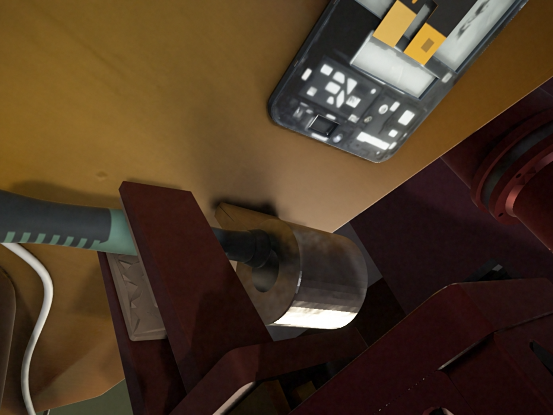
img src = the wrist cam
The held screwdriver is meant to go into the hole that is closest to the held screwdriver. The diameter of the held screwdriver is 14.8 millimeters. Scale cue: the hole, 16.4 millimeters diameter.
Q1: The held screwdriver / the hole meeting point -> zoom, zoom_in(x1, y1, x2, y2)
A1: zoom_in(180, 200, 310, 330)
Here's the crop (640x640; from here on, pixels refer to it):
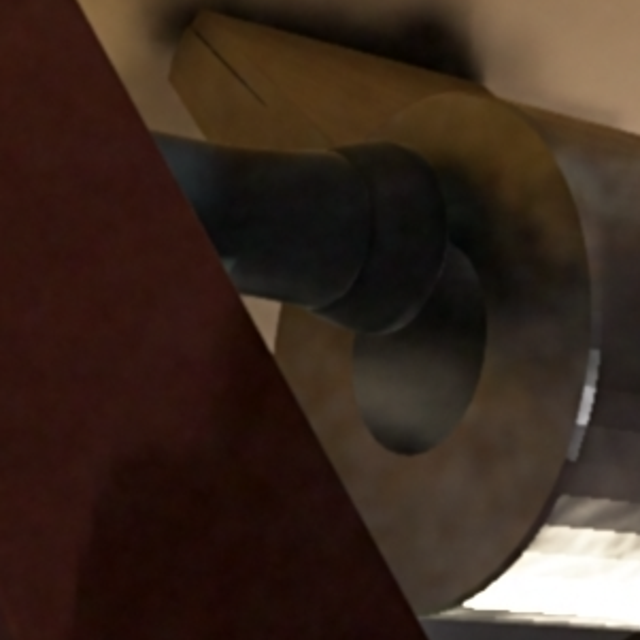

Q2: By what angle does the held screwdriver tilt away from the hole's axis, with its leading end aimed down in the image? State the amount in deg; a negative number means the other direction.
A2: -3

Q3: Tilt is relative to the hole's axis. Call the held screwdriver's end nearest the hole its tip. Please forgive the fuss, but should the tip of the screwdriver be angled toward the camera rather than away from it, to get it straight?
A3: Yes

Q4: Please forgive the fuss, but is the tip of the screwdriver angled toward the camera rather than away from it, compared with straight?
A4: No

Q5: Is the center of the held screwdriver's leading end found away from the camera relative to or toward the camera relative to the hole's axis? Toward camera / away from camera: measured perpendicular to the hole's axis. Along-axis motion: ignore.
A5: Away

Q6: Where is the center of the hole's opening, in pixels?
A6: (416, 345)

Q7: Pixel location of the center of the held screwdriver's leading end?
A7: (403, 240)

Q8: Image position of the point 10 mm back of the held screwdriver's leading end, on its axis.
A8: (302, 227)

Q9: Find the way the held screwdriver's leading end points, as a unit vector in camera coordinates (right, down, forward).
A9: [0.73, 0.16, 0.66]

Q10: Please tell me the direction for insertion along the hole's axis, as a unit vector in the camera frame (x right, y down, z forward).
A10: [0.77, 0.22, 0.60]

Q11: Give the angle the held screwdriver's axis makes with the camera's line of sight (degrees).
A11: 50

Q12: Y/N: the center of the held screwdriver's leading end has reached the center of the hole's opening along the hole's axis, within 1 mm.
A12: Yes

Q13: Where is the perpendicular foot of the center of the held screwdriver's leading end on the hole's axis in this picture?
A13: (416, 345)

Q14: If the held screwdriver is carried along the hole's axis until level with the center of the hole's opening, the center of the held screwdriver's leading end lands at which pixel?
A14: (404, 240)

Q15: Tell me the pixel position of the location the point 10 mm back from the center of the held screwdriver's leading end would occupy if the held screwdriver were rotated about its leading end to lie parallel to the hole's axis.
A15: (298, 219)
